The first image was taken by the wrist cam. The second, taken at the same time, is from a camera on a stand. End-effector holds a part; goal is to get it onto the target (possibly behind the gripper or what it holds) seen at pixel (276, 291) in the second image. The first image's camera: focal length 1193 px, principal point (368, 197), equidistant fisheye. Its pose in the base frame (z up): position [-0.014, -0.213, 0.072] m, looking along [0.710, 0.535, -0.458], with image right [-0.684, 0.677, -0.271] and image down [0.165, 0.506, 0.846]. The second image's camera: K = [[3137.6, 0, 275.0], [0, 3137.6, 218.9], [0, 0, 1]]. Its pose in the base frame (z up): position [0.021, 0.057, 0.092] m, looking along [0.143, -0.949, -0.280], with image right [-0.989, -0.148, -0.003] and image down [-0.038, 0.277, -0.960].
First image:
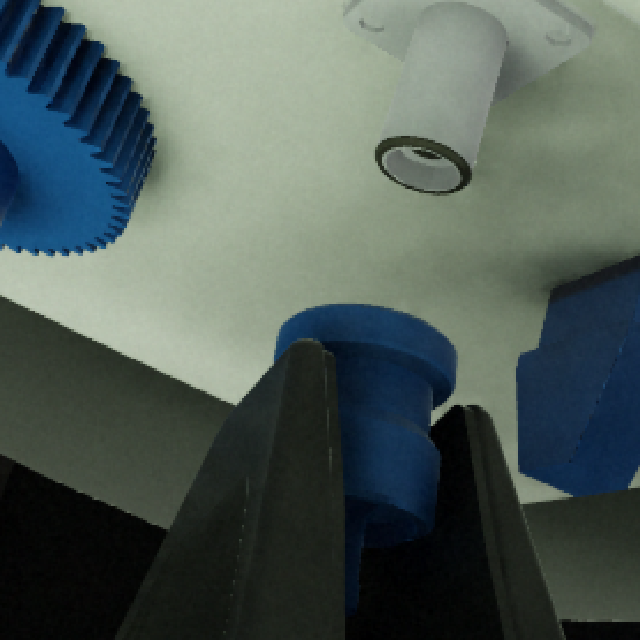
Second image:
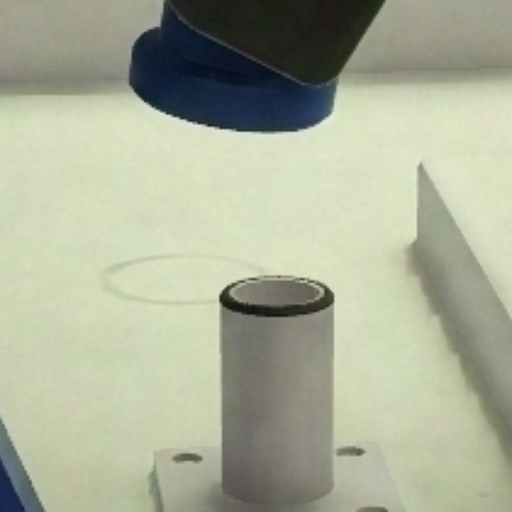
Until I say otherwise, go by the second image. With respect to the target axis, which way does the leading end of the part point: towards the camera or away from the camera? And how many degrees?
away, 4 degrees
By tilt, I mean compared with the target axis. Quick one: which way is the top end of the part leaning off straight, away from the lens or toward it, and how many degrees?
Toward the lens, 4°
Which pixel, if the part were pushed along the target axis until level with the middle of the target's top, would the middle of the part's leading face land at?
(231, 299)
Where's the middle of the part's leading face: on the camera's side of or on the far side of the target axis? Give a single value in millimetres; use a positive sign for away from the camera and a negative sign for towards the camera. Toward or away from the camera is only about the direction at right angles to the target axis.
-1.9
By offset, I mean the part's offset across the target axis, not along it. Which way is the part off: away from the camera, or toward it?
toward
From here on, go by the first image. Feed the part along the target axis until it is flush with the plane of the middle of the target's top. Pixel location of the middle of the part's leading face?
(414, 190)
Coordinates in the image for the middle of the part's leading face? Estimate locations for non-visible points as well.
(368, 344)
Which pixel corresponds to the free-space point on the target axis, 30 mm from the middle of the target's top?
(318, 510)
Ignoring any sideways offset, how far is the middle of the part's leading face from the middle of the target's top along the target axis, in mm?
14.8 mm
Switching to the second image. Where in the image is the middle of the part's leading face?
(229, 99)
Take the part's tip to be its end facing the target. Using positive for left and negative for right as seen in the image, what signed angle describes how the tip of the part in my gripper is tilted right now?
9°
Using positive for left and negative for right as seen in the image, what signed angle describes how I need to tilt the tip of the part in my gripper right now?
-9°
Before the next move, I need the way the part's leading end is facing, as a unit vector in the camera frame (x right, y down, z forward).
[-0.15, 0.93, 0.34]
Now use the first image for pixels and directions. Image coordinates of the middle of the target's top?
(421, 170)
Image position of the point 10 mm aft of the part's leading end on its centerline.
(351, 458)
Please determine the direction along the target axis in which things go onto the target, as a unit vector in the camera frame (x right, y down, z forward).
[0.27, -0.85, 0.46]
